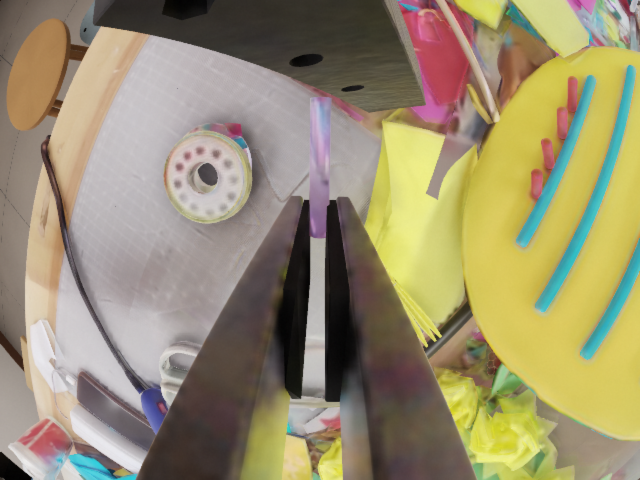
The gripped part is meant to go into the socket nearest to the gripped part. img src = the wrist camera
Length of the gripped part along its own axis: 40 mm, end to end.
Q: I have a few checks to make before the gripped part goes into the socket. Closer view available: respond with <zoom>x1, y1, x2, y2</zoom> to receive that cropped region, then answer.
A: <zoom>190, 0, 410, 220</zoom>
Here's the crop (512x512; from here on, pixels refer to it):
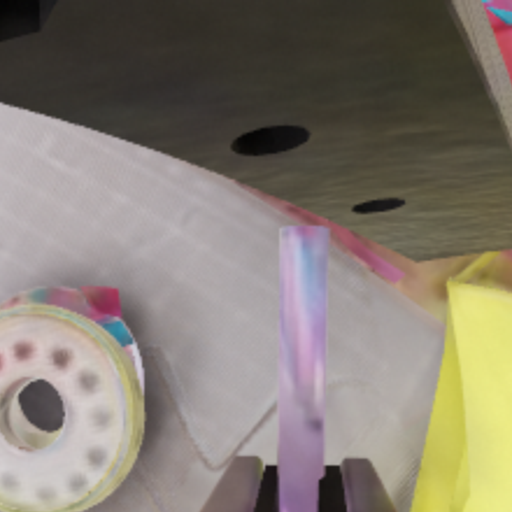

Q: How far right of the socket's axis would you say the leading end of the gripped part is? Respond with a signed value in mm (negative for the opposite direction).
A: 2.4

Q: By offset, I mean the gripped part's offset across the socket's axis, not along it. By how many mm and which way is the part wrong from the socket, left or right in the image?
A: 2.4 mm right

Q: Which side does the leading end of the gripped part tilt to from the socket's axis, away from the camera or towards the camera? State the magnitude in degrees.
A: 5.1 degrees towards

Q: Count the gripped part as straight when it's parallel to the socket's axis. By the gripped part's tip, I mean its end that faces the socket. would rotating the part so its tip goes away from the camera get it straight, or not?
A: yes

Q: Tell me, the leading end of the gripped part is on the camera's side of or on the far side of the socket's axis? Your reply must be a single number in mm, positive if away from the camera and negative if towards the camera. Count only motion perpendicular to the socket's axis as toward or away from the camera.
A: 4.4

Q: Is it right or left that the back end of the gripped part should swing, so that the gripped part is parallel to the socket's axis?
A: right
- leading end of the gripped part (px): (304, 227)
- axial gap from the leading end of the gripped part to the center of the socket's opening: 10.3 mm
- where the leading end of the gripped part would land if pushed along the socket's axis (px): (292, 150)
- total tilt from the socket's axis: 10.4 degrees
